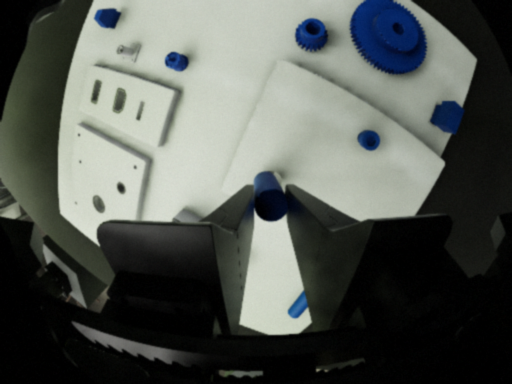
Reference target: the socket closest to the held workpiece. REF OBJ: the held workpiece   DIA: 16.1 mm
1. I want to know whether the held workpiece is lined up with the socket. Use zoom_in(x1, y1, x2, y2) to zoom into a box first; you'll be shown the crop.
zoom_in(200, 140, 300, 240)
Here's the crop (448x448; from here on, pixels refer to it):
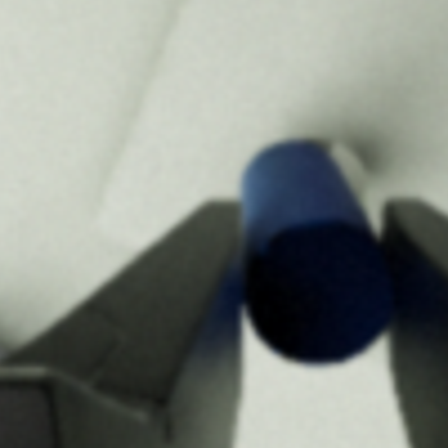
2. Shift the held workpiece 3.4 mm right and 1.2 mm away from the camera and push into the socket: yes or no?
No. Swing the held workpiece's back end 8° left and 8° away from the camera, pivoting on its leading end. Then make that move, and guide it straight in.
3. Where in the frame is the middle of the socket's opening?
(316, 190)
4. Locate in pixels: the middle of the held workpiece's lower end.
(292, 191)
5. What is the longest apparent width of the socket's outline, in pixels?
106 px
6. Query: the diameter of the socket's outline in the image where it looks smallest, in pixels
99 px
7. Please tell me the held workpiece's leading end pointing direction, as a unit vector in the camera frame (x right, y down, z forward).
[-0.02, -0.26, 0.97]
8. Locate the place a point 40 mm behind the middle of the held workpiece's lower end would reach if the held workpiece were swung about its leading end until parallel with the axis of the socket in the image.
(250, 300)
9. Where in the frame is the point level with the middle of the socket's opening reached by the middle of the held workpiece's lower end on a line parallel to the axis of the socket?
(297, 177)
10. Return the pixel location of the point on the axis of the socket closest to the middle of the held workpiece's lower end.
(311, 205)
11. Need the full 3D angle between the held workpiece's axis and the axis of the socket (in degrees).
12°
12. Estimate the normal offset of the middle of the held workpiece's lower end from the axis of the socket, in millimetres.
3.6 mm
